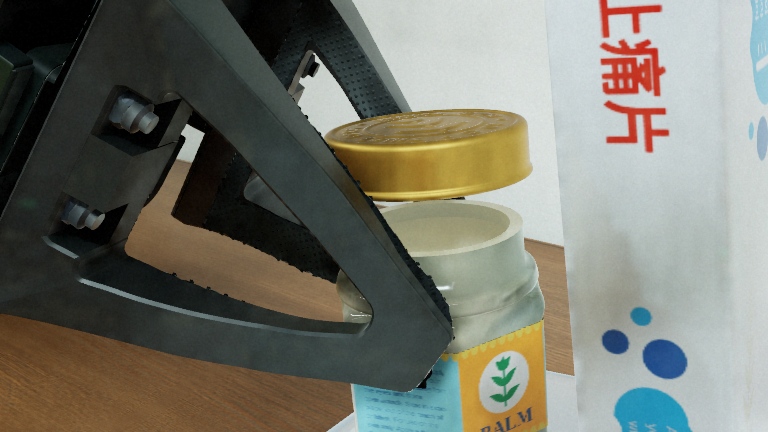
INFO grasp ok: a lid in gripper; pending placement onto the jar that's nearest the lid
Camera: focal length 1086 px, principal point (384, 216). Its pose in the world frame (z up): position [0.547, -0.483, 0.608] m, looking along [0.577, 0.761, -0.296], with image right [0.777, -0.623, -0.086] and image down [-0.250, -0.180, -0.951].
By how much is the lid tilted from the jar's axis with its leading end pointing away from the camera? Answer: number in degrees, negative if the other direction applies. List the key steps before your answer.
Leading end at (428, 177)
10 mm back along its center line: (424, 127)
If it were straight, that would be at (424, 127)
The difference has a component of 0.7 px away from the camera
At about 1.16 px/mm, that's 0.7 / 1.16 = 0.6 mm
Its back end leans asin(0.6 / 10) = 3° that way, so its leading end points toward the camera
=> -3
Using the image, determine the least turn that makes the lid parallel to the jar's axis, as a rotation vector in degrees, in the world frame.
[3, -2, 0]
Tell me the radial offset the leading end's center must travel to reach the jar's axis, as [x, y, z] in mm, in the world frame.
[0.1, 0.0, 0.0]
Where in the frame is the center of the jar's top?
(432, 225)
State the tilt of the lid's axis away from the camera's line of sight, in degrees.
78
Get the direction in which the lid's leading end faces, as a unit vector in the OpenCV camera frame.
[0.09, 0.97, 0.24]
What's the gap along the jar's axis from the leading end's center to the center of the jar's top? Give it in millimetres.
9.8 mm
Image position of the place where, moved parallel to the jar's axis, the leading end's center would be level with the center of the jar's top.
(432, 226)
